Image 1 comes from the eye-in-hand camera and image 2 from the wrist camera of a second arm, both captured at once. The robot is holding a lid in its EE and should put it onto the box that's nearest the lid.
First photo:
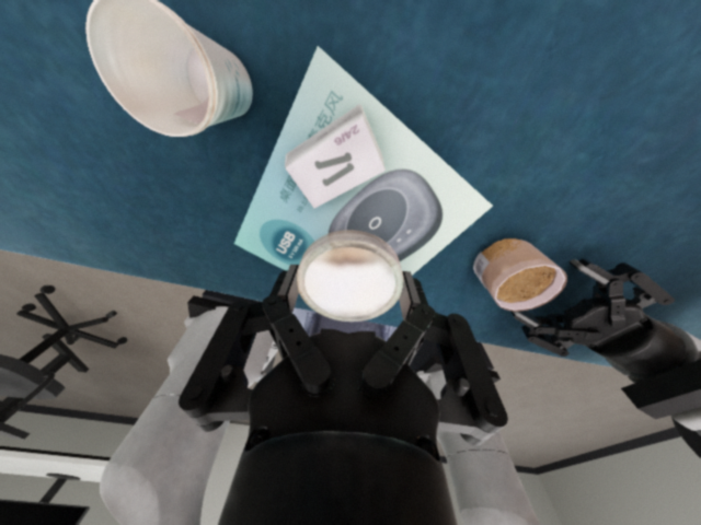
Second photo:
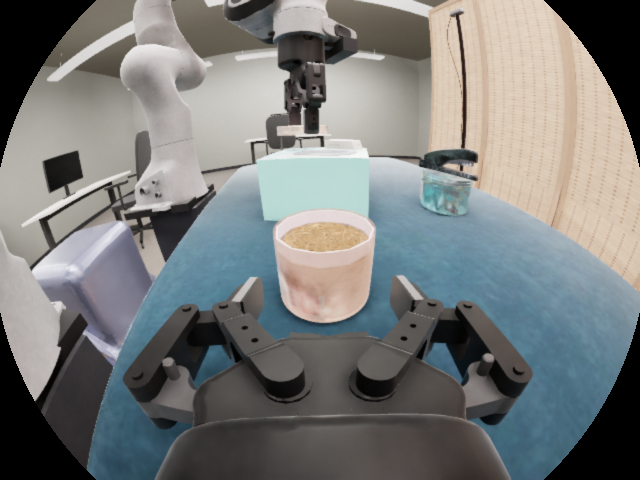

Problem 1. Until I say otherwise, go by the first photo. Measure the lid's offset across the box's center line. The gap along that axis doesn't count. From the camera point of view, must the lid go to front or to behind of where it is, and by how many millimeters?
To front, 29.2 mm

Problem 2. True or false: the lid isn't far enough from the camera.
False

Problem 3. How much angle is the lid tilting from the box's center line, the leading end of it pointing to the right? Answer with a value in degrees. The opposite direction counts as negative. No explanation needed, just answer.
-1

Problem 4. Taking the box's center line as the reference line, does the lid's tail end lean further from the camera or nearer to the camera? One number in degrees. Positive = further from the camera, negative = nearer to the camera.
-1
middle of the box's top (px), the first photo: (352, 226)
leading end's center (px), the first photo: (350, 275)
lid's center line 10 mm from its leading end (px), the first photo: (349, 282)
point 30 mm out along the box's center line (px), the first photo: (350, 244)
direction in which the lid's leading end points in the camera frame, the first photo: [0.03, -0.57, 0.82]
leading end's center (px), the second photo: (302, 134)
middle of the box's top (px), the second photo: (319, 150)
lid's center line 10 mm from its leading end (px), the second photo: (302, 128)
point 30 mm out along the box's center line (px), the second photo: (318, 133)
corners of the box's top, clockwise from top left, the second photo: (255, 159), (288, 148), (366, 147), (369, 157)
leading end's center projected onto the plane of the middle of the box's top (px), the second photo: (303, 152)
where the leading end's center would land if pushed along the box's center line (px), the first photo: (351, 254)

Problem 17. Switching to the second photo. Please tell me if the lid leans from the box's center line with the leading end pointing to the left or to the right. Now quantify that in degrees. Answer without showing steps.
2 degrees left
